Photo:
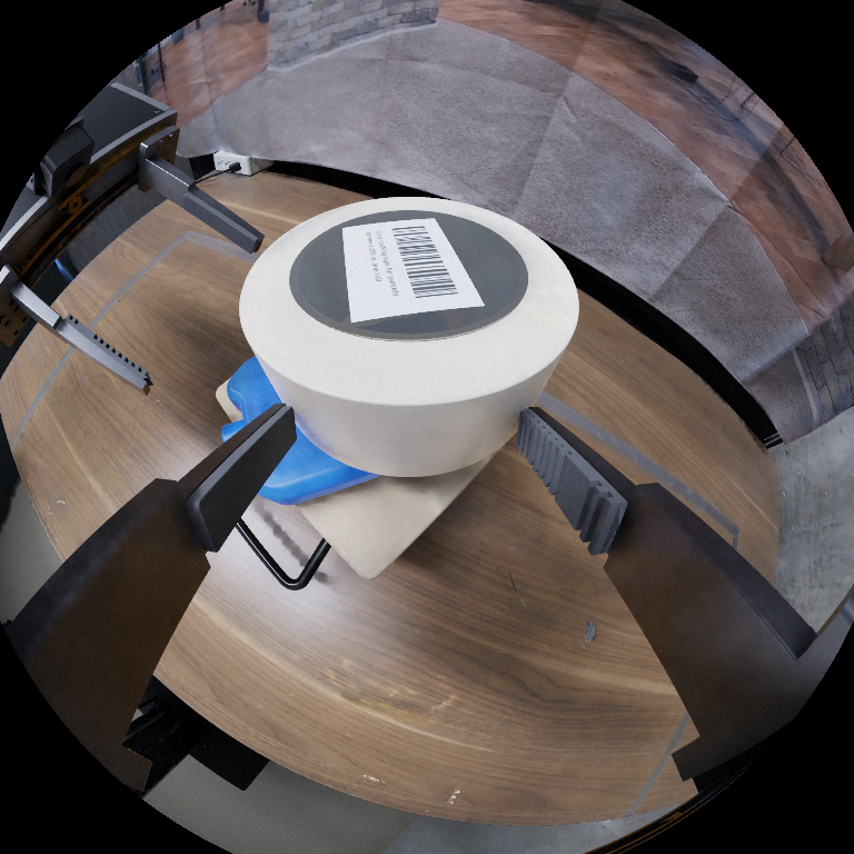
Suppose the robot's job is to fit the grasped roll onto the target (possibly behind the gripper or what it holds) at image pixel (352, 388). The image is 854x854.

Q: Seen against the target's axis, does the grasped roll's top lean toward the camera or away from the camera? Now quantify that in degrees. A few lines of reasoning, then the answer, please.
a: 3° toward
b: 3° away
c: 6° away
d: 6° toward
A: If it were straight, the grasped roll would be seen about 36° from end-on
It's seen about 42° from end-on
Its top leans 42 - 36 = 6° away from the camera, so its lower end points toward the camera
So: c
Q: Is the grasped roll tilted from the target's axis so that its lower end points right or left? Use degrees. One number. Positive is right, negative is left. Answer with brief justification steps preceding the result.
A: Lower end at (408, 349)
30 mm back along its center line: (408, 296)
If it were straight, that would be at (418, 303)
The difference has a component of 10.1 px left
At about 2.68 px/mm, that's 10.1 / 2.68 = 3.8 mm
Its top leans asin(3.8 / 30) = 7° that way, so its lower end points right
So: 7
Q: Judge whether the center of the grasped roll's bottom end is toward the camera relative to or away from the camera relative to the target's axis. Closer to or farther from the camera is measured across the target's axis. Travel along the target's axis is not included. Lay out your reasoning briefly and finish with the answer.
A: Lower end at (408, 349), target at (352, 388)
Gap along the axis ≈ 27.3 mm
Pushed straight on, it lands at (402, 379)
Its miss has a component of 12.0 px away from the camera
Scale that way ≈ 1.71 px/mm
Offset = 12.0 / 1.71 = 7.0 mm
So: Away
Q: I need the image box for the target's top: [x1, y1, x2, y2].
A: [225, 309, 495, 501]
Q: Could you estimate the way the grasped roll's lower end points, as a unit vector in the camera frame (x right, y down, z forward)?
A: [-0.04, 0.47, 0.88]
